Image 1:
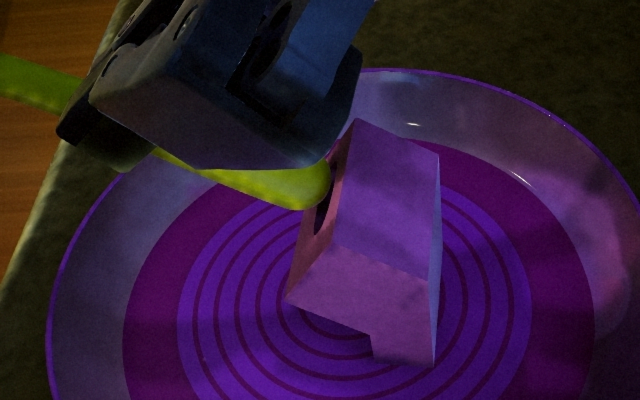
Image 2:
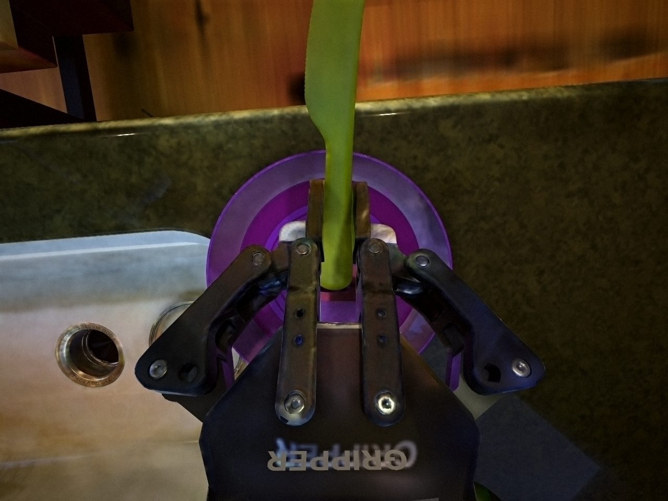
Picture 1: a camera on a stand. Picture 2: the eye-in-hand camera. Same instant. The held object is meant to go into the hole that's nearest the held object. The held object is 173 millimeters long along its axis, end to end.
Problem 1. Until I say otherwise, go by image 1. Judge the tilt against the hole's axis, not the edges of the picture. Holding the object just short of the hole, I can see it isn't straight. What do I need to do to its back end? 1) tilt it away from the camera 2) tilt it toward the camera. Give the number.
2

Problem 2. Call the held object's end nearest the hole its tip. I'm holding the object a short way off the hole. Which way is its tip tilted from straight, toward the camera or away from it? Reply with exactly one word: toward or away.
toward

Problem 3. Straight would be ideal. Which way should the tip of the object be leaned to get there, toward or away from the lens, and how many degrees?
Away from the lens, 6°

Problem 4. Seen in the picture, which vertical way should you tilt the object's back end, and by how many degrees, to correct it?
Up, 4°

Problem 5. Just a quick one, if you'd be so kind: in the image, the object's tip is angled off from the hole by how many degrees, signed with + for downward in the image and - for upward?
-4°

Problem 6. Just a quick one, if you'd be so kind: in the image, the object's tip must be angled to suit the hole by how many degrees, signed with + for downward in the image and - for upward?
+4°

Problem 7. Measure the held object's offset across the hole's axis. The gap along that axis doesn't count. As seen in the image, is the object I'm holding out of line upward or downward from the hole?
upward

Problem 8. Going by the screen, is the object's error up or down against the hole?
The error is up on the screen.
